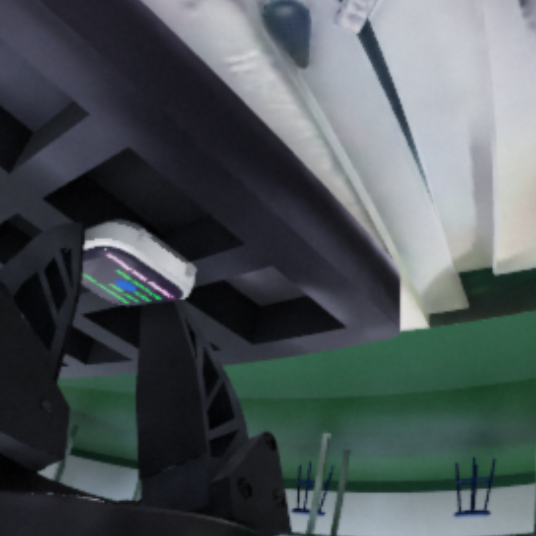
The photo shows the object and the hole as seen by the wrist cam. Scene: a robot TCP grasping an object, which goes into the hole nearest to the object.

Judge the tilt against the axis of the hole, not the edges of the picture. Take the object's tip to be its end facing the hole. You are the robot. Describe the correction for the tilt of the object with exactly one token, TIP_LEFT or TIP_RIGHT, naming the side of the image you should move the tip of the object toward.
TIP_LEFT
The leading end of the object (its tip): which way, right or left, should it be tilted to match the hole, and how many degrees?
Left, 2.5°
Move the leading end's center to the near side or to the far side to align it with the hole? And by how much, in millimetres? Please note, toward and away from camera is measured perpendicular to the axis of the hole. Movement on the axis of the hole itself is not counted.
far side, 3.5 mm
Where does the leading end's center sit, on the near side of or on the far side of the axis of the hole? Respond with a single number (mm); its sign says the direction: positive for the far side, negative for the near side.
-3.5
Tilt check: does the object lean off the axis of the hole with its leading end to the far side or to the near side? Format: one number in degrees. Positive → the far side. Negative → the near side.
-5.0
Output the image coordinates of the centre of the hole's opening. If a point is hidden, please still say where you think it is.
(139, 221)
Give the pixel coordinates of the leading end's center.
(128, 250)
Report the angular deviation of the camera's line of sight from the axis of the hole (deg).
57.4°
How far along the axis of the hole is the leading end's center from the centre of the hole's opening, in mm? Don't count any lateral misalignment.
14.8 mm
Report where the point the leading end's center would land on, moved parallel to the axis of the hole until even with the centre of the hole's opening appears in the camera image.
(140, 216)
